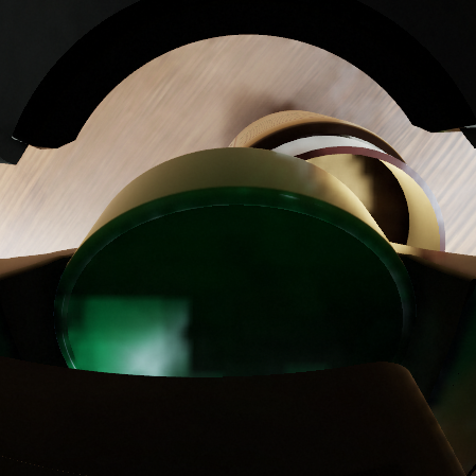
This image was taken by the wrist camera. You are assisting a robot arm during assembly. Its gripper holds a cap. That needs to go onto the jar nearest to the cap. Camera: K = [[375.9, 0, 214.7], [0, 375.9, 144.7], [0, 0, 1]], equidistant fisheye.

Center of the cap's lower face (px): (235, 295)
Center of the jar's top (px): (335, 270)
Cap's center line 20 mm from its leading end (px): (234, 360)
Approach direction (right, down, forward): [0.07, -0.15, 0.99]
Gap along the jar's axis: 5.8 mm
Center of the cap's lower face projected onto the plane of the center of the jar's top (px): (235, 282)
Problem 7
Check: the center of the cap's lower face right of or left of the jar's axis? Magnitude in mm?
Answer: Left, 23.3 mm
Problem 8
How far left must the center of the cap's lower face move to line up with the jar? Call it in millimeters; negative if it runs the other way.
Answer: -23.3
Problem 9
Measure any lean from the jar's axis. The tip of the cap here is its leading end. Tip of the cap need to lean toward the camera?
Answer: No
